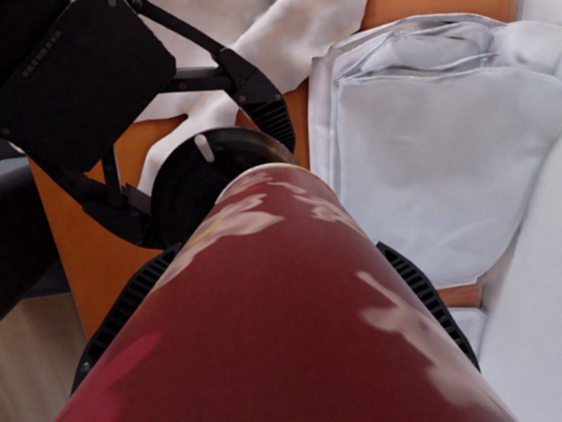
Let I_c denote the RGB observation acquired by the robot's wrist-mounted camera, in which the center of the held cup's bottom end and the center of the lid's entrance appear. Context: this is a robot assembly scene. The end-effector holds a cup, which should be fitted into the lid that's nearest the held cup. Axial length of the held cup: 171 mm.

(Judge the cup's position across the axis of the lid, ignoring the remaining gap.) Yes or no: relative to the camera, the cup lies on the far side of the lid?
Yes
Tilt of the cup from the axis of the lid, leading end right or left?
Right
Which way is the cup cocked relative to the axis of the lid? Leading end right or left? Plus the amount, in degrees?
7° right
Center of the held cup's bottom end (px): (277, 223)
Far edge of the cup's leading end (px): (288, 277)
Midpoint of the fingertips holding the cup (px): (278, 229)
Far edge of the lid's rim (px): (247, 268)
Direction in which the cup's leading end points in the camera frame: [-0.02, -0.33, 0.94]
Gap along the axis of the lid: 18 mm
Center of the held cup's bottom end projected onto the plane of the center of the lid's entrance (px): (273, 212)
